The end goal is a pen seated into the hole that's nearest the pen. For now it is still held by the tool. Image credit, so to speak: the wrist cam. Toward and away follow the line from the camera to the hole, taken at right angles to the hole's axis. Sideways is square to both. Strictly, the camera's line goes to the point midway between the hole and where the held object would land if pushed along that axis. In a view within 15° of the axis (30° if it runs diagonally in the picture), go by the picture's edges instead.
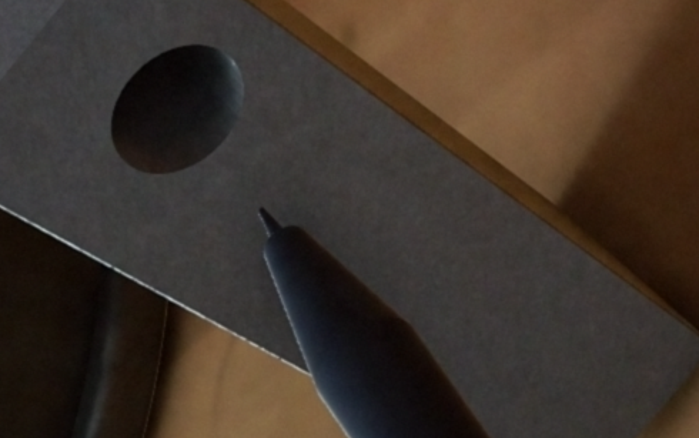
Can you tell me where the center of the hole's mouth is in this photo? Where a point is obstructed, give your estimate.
[178, 110]

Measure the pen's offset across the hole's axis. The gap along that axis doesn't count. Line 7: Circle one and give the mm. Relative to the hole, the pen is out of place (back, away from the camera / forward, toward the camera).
Back, away from the camera, 5.3 mm

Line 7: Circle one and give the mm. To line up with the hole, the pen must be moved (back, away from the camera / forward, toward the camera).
Forward, toward the camera, 5.3 mm

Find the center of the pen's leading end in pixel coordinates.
[260, 208]

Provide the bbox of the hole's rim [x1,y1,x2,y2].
[111, 44, 243, 173]

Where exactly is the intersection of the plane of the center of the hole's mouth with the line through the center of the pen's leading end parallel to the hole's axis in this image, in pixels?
[204, 146]

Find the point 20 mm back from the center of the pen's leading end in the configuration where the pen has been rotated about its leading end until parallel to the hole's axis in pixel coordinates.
[385, 347]

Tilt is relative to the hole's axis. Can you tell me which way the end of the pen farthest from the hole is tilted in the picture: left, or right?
Left

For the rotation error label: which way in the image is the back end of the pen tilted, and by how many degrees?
Left, 5°

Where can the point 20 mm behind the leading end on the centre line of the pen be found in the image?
[367, 363]

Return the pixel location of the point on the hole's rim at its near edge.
[140, 67]

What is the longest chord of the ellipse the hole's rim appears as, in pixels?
148 px

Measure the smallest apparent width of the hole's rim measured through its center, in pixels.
110 px

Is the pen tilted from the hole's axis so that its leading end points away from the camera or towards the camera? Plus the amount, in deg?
0 degrees

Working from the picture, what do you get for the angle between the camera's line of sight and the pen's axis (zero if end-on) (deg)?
46 degrees
